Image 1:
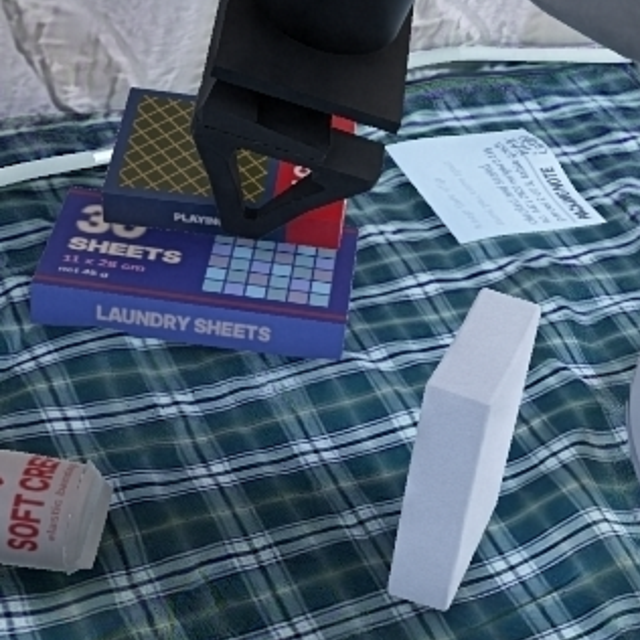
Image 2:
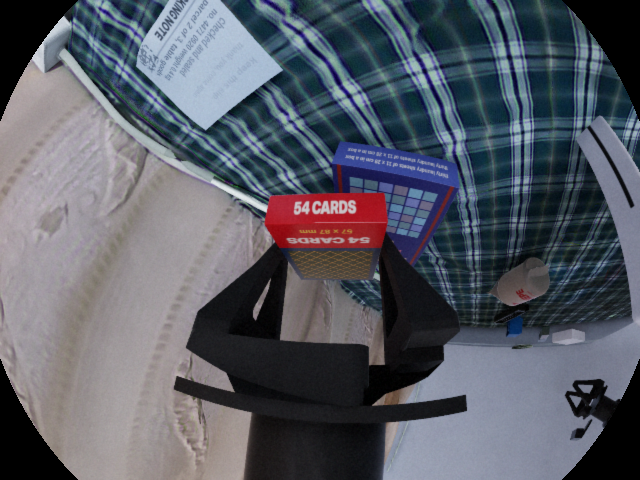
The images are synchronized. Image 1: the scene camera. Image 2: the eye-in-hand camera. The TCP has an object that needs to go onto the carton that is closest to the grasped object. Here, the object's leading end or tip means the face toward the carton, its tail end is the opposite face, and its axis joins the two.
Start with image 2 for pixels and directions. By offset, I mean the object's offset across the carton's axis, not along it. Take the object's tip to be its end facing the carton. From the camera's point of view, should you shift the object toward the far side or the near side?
The far side
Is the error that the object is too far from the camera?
No
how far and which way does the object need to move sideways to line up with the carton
32.9 mm right
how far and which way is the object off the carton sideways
32.9 mm left
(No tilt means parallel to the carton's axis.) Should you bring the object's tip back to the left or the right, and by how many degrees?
The right, 14°
